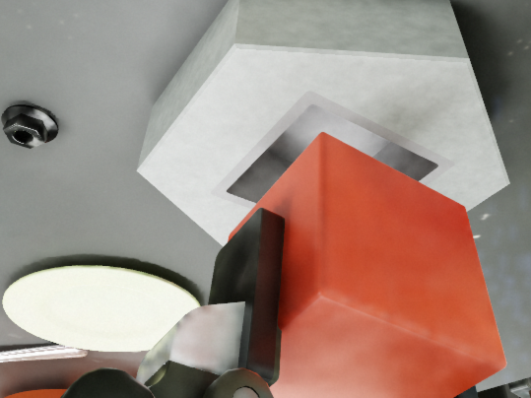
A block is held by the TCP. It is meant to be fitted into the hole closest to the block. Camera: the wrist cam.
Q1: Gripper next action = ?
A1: Tilt the block's tail end 8° away from the camera, pivoting on its leading end. Shift the block 0.003 m left and 0.011 m away from the camera. Then slide it straight in.
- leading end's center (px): (344, 219)
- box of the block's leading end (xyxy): [227, 128, 466, 290]
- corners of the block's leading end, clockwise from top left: (321, 128), (466, 205), (362, 290), (227, 234)
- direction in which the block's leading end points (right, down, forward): [-0.01, -0.62, 0.79]
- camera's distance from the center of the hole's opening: 17.5 cm
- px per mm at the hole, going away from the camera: 1.9
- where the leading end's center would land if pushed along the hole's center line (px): (340, 154)
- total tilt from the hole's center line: 8°
